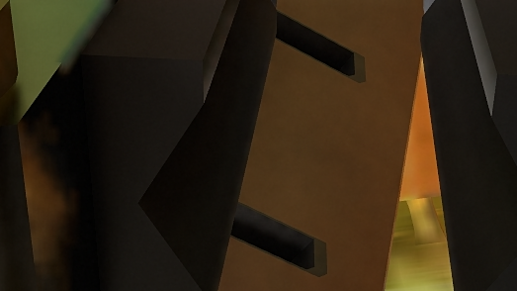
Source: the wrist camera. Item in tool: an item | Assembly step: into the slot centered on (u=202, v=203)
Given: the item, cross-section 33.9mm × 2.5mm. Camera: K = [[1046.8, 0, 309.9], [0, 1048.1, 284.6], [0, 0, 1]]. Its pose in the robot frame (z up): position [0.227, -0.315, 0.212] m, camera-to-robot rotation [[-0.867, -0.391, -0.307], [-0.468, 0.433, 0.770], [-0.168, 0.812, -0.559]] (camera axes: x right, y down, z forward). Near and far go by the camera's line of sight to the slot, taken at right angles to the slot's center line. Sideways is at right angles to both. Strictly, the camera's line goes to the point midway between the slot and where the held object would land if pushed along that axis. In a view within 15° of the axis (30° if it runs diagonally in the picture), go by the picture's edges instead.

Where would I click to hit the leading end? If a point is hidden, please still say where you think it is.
(349, 21)

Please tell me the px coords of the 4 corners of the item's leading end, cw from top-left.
(243, 10), (458, 20), (459, 31), (242, 21)

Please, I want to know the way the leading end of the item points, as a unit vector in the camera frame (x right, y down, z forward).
[-0.01, 0.64, 0.76]

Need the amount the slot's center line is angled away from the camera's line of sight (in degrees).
39

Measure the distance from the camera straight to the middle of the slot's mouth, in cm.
14.8 cm

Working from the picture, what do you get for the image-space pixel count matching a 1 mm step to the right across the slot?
7.2

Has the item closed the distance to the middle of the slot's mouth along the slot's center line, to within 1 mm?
no

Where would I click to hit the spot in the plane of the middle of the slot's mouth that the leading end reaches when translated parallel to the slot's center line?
(259, 134)

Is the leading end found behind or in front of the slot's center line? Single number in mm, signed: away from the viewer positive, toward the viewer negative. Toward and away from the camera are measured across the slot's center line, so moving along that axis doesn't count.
17.5

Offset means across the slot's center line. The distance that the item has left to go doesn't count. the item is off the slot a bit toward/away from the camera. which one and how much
away, 17.5 mm

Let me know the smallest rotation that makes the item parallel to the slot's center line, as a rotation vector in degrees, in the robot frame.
[-6, 0, -28]

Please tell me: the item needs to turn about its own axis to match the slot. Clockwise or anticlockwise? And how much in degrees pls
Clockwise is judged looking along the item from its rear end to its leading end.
5° clockwise

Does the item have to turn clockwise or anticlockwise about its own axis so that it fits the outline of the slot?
clockwise

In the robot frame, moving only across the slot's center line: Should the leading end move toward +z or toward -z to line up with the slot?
+z

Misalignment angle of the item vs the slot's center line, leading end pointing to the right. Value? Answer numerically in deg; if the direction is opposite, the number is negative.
29

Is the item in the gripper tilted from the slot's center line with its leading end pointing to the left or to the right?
right

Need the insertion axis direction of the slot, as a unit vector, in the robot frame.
[0.00, 1.00, 0.00]

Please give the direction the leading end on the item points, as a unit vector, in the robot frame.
[-0.48, 0.87, 0.10]
